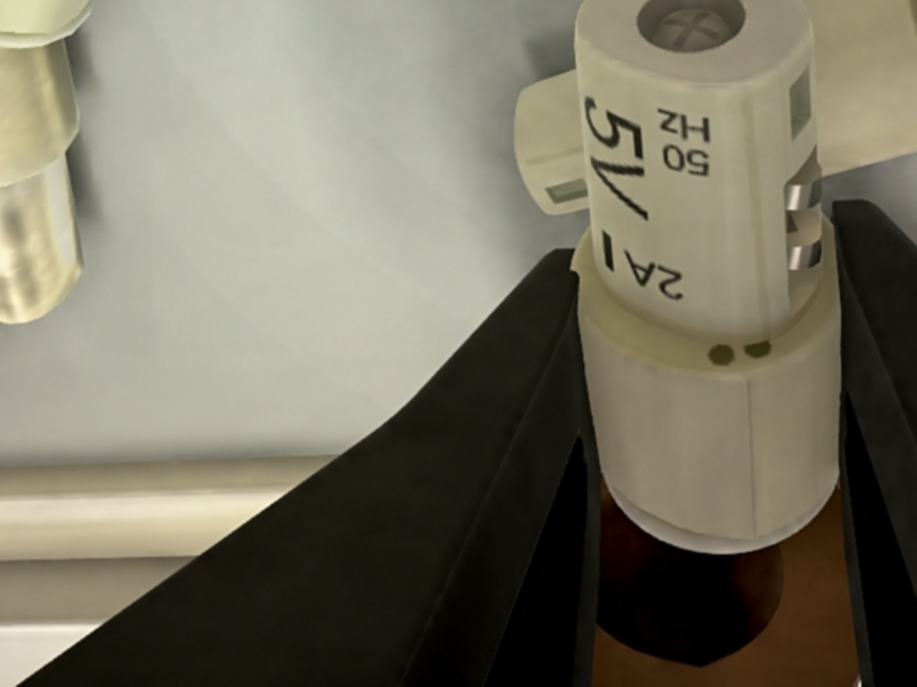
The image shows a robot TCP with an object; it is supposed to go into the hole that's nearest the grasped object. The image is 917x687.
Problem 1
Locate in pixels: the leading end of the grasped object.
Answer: [720, 457]
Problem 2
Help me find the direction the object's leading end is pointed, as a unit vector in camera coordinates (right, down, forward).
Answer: [0.14, 0.72, 0.68]
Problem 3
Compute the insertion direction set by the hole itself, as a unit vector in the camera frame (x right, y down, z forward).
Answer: [0.01, 0.70, 0.72]
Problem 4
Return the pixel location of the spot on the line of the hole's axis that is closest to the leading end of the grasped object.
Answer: [702, 349]
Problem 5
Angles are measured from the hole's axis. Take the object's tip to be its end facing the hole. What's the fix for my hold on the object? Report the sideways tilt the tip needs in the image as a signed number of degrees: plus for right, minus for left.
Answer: -7.5°
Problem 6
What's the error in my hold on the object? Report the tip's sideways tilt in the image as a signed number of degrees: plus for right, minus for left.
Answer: 7.5°
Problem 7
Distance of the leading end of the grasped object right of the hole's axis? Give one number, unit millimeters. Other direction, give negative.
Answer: 2.7
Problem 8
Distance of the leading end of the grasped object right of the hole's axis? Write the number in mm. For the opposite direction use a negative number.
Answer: 2.7
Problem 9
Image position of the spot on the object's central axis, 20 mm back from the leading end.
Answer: [709, 290]
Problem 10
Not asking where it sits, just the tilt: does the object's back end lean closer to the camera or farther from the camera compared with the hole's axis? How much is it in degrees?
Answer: 0.5° farther
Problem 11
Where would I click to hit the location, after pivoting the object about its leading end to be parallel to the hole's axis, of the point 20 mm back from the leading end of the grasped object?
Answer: [746, 296]
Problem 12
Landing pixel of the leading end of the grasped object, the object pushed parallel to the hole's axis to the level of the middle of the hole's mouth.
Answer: [686, 666]
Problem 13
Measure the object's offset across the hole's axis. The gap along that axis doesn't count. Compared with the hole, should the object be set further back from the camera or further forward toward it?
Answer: Further back
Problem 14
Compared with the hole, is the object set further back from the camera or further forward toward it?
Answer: Further forward
